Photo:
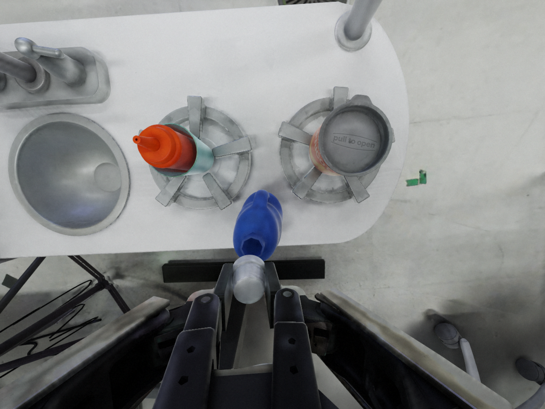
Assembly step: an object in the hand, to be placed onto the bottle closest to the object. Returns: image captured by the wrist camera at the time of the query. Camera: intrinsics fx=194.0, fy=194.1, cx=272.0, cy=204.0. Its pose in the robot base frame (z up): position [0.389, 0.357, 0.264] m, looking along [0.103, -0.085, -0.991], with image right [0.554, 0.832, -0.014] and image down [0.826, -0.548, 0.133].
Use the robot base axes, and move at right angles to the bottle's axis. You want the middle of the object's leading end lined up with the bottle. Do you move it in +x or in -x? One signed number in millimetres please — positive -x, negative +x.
8.6

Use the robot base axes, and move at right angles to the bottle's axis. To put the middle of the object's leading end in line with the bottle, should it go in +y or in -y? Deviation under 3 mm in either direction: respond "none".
+y

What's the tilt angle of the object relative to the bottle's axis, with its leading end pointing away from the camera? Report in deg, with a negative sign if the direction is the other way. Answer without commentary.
-2

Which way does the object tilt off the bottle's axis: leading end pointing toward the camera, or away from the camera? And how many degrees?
2 degrees toward

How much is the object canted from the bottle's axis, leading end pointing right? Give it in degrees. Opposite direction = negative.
-8

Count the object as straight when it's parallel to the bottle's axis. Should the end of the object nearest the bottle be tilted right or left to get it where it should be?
right

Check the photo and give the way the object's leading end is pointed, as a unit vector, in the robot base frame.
[-0.13, -0.06, -0.99]

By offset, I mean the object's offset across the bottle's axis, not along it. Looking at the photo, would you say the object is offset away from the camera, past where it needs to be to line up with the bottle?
Yes

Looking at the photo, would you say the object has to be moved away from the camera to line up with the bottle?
No

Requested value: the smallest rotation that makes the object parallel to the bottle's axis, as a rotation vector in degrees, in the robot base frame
[4, -8, 0]

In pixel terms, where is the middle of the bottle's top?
(252, 248)

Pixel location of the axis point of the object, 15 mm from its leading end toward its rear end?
(248, 282)

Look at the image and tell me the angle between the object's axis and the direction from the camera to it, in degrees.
31

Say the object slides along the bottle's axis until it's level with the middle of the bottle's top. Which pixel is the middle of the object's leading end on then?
(251, 260)

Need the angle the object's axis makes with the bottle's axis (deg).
8

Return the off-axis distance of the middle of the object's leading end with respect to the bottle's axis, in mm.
10.8
